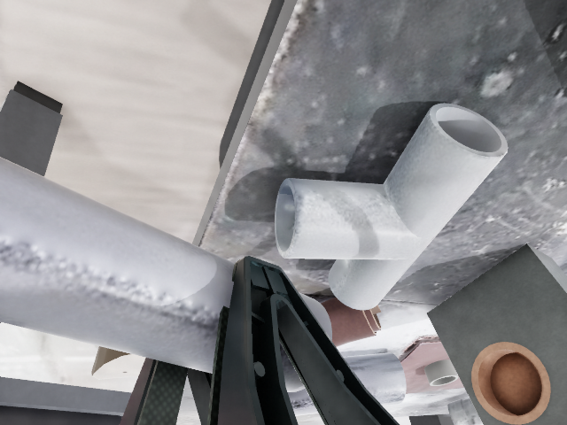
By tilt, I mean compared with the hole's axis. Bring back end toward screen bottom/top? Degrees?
Toward screen bottom, 6°
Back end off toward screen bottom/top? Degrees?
Toward screen top, 6°
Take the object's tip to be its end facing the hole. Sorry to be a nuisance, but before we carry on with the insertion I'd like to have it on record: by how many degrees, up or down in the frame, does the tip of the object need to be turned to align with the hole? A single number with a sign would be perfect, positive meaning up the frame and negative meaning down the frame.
+6°
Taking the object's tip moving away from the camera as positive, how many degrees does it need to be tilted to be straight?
-5°
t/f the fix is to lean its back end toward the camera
false
